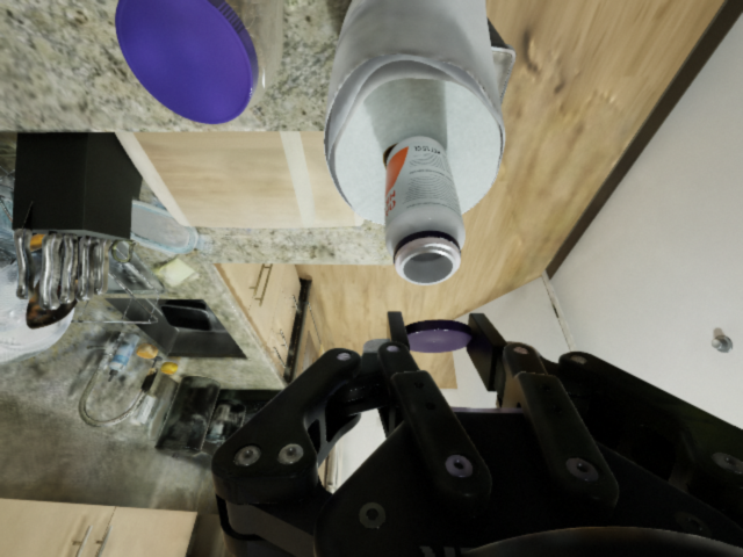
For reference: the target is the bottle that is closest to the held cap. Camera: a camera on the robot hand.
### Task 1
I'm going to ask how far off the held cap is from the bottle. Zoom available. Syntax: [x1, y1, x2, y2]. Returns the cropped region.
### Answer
[340, 220, 510, 390]
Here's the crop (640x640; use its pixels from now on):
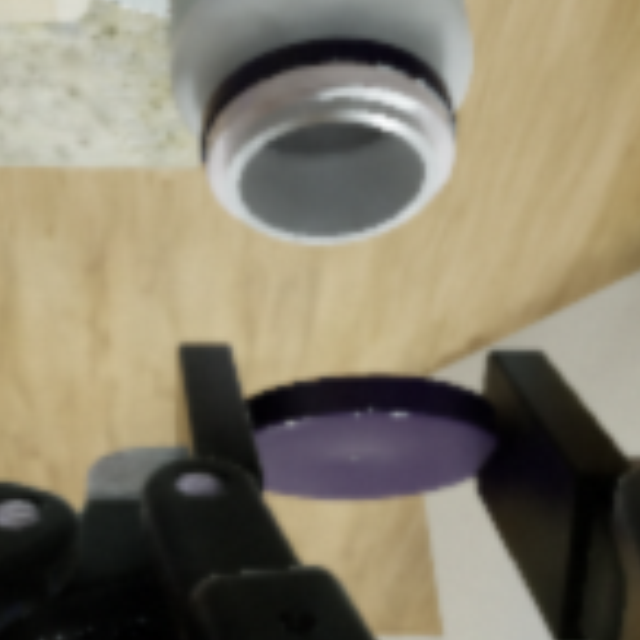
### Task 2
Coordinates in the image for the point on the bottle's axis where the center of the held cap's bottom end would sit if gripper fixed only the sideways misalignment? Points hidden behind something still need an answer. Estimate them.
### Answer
(354, 397)
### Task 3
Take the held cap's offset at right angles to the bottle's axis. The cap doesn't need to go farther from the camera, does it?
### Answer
No, it doesn't.
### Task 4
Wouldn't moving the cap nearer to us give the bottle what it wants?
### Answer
Yes
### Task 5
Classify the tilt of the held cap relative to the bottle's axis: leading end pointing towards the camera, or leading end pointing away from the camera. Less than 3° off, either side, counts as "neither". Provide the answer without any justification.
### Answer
Towards
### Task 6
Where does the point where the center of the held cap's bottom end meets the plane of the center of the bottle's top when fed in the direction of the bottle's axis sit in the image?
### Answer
(333, 216)
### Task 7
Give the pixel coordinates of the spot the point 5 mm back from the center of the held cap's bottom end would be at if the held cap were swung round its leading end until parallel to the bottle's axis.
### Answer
(359, 459)
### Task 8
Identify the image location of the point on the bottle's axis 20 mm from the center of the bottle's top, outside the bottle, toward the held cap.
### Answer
(342, 293)
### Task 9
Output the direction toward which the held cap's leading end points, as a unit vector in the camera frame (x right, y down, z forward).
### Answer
[0.02, -0.87, 0.50]
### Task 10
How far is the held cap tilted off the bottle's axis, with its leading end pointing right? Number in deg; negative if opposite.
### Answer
1
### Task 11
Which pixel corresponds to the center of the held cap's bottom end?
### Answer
(355, 426)
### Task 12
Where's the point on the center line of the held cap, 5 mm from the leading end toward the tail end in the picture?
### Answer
(358, 461)
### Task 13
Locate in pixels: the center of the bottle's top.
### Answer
(331, 184)
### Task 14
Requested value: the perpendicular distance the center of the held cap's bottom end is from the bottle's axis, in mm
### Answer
8 mm
